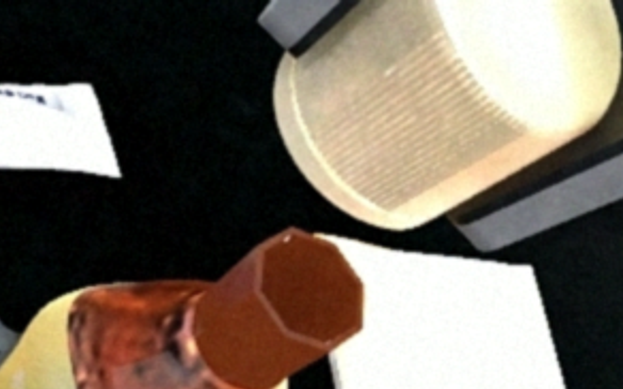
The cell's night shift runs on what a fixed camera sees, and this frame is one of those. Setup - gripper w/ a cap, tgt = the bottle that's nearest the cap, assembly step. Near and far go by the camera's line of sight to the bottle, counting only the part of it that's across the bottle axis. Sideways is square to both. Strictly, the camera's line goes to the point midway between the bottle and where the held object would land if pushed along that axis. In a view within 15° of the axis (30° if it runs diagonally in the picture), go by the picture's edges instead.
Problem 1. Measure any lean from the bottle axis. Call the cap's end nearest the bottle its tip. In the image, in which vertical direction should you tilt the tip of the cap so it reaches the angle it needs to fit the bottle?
Down
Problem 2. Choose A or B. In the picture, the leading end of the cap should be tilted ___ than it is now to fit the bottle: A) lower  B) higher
A
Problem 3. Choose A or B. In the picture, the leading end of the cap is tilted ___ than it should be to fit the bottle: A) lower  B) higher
B
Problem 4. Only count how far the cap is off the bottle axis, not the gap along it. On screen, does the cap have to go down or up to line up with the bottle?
Down
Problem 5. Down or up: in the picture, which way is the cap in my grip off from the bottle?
up
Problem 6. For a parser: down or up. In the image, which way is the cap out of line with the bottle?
up
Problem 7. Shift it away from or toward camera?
Away
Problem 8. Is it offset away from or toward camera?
Toward
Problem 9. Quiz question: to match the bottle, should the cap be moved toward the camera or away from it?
Away from it
